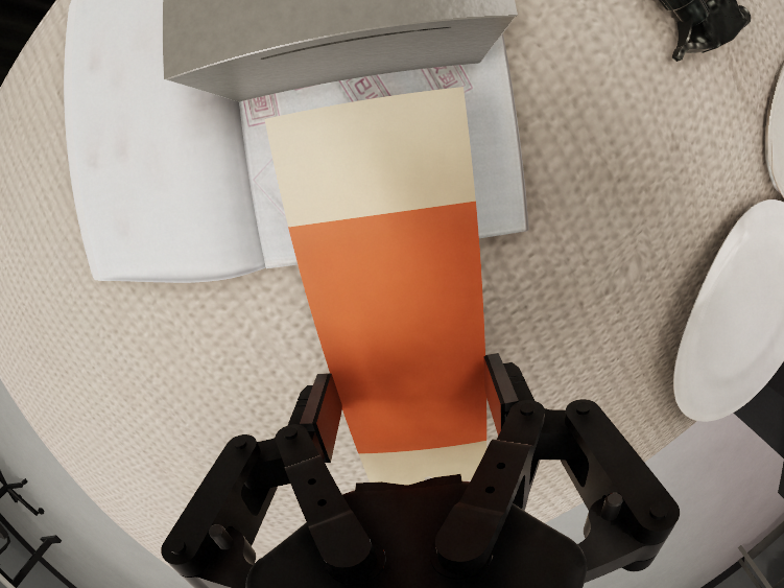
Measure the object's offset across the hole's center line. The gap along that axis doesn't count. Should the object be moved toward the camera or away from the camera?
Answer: away from the camera
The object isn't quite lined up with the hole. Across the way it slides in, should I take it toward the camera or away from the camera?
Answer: away
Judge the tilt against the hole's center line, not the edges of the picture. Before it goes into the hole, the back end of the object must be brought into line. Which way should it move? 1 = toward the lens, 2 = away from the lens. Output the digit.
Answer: 1
